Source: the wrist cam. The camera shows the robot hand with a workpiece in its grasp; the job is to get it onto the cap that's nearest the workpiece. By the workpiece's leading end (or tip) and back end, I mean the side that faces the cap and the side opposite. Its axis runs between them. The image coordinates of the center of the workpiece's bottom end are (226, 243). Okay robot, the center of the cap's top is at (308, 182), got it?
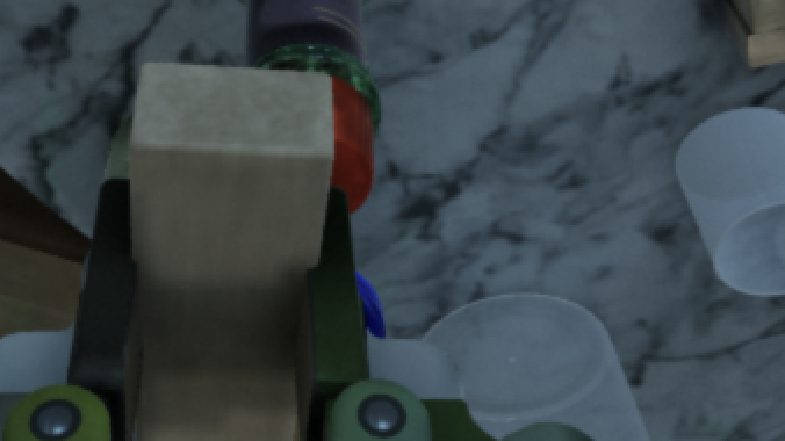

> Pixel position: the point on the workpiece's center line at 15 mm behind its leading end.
(223, 326)
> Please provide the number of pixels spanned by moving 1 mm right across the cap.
5.8
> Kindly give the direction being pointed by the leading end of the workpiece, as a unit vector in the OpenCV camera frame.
[-0.01, -0.67, 0.75]
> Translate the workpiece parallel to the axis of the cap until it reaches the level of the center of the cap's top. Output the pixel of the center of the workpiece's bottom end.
(232, 146)
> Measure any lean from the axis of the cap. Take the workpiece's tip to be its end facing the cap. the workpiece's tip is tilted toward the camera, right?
yes
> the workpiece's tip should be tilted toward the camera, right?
no
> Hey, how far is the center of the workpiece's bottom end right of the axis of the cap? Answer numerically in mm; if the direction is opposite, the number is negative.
-13.0
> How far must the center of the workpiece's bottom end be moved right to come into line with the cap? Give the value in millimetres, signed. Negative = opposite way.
+13.0
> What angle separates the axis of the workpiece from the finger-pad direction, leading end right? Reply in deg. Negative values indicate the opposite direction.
+0.5
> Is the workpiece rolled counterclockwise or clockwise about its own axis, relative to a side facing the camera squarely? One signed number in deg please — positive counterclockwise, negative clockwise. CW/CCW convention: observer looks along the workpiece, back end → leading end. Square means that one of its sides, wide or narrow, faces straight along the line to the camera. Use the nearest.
-0.7
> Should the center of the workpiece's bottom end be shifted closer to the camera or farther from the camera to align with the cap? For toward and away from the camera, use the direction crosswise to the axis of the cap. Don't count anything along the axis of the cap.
farther
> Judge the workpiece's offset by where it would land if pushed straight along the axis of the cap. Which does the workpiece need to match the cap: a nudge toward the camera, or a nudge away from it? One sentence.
It needs a nudge away from the camera.
